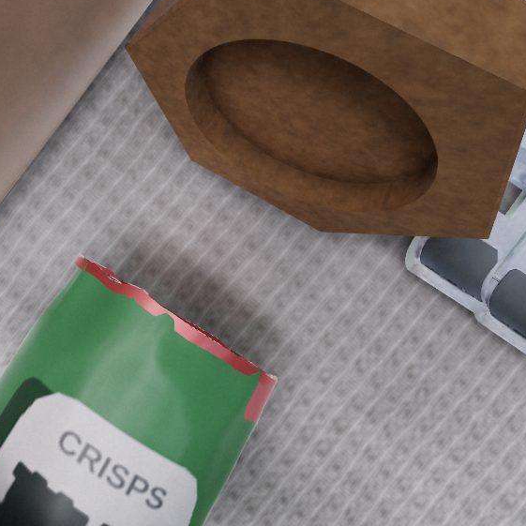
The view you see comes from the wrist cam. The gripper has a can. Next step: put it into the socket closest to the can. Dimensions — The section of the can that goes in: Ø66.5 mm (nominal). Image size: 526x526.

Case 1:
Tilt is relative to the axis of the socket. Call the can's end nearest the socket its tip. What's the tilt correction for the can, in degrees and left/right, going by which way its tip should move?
2° left

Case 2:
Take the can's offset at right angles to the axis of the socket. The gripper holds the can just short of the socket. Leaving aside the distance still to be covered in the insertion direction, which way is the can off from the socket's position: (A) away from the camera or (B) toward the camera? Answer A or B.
A

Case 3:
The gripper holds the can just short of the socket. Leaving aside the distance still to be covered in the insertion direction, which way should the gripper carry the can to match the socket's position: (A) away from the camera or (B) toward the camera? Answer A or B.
B

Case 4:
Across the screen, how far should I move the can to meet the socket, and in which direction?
6.8 mm to the right

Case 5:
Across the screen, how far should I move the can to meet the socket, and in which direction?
6.8 mm to the right

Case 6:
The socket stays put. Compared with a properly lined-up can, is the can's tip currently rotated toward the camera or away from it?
The tip is rotated 6° toward the camera.
